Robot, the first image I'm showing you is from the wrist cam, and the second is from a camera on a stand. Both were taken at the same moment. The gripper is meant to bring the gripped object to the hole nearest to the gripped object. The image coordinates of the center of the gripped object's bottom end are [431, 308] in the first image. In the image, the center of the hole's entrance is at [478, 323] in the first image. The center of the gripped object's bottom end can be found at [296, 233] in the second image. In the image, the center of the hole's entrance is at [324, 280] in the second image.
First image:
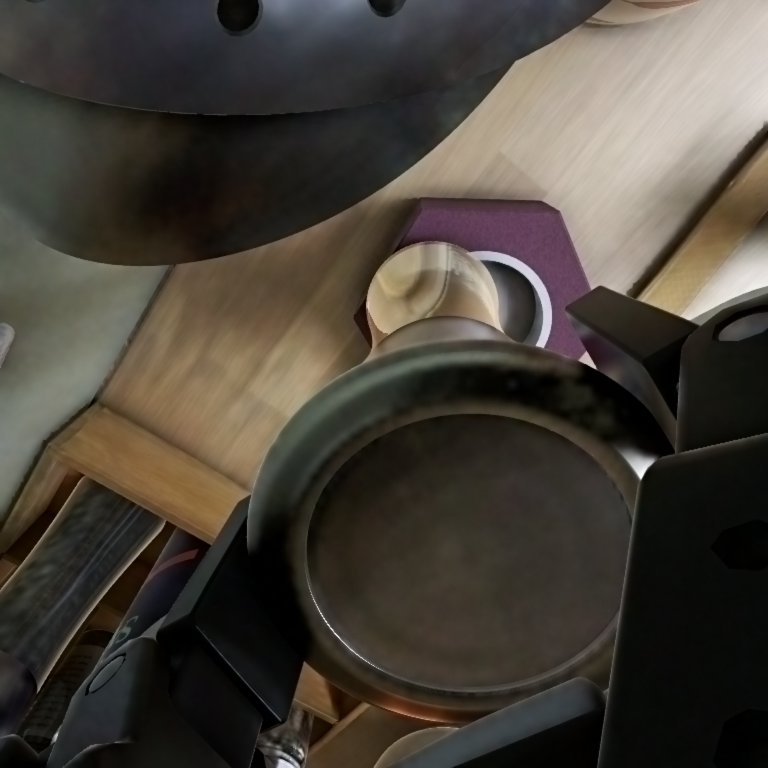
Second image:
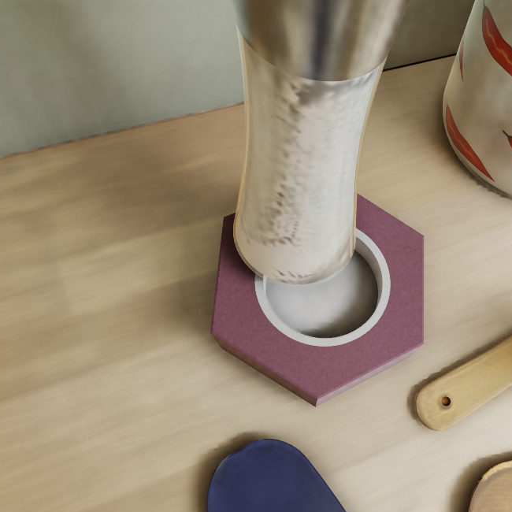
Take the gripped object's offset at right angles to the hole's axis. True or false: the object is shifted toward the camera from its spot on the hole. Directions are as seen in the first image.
True
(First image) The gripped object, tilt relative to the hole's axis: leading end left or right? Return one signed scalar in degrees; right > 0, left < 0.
-1
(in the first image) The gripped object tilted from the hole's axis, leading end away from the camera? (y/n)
Yes
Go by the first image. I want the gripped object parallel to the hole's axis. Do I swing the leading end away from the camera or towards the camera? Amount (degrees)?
Towards, 6°
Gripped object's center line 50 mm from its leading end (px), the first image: [435, 333]
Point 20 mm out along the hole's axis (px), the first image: [483, 337]
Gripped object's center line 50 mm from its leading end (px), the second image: [301, 175]
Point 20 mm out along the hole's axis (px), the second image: [326, 267]
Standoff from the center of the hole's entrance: 10 mm
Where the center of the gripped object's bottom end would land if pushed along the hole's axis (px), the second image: [296, 241]
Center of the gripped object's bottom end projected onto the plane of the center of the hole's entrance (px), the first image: [431, 302]
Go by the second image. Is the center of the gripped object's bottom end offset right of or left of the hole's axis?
Left
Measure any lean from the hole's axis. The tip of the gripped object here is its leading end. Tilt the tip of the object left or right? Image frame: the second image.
Right
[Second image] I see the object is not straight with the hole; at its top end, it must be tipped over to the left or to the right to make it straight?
It must be tipped to the left.
